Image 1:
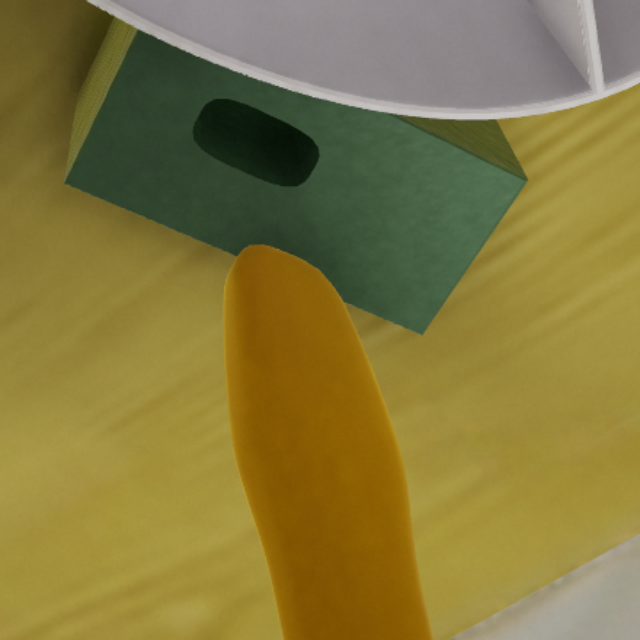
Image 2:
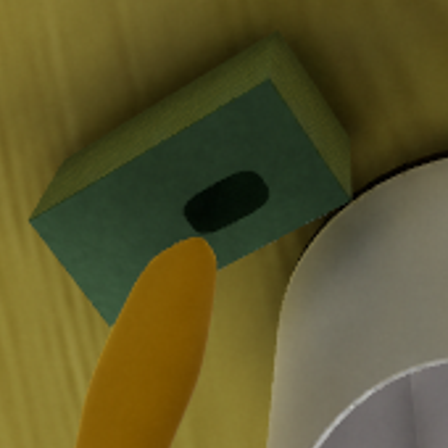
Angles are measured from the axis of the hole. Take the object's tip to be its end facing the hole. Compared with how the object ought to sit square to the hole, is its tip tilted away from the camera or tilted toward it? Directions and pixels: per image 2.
Toward it

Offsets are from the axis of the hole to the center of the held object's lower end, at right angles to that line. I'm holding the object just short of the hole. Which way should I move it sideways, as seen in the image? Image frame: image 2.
Right.

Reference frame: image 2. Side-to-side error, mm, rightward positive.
-6.7 mm

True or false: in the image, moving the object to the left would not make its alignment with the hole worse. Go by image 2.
False
